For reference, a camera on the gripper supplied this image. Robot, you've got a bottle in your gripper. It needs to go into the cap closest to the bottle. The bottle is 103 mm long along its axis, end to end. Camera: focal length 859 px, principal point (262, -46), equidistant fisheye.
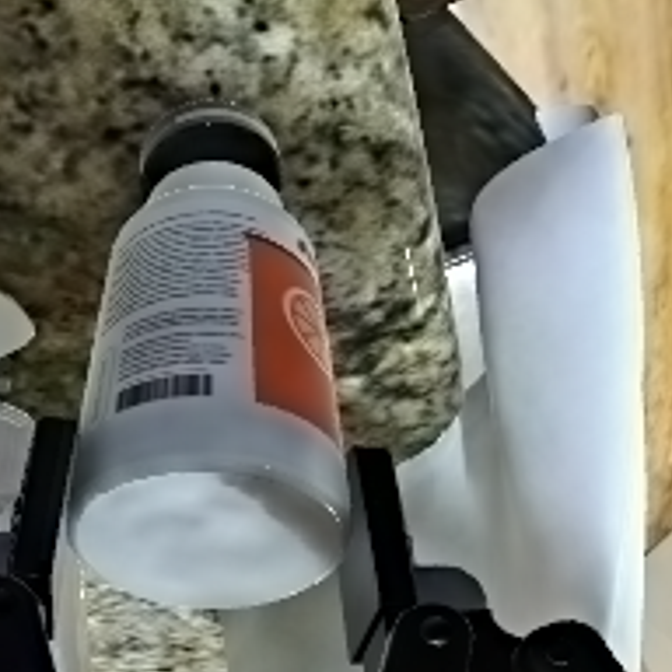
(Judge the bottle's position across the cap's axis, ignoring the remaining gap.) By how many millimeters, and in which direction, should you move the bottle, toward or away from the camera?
3 mm toward the camera
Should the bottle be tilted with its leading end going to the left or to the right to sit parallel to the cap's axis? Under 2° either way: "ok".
left
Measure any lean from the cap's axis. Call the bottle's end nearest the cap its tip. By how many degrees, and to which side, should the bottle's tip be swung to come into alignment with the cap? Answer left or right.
5.7 degrees, left
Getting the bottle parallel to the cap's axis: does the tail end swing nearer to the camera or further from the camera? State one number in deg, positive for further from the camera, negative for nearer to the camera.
1.4
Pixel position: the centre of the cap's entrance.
(212, 183)
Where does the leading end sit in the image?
(214, 219)
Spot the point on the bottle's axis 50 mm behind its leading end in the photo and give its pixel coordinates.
(211, 347)
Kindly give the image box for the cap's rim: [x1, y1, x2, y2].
[145, 125, 278, 237]
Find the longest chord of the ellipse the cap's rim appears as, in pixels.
133 px
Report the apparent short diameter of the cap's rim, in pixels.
110 px
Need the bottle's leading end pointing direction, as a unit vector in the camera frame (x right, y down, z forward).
[-0.03, -0.30, 0.95]
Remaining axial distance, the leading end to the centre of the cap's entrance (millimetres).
13 mm
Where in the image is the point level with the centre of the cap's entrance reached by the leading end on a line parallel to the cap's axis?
(210, 193)
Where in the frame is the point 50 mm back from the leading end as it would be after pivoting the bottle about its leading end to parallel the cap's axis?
(235, 348)
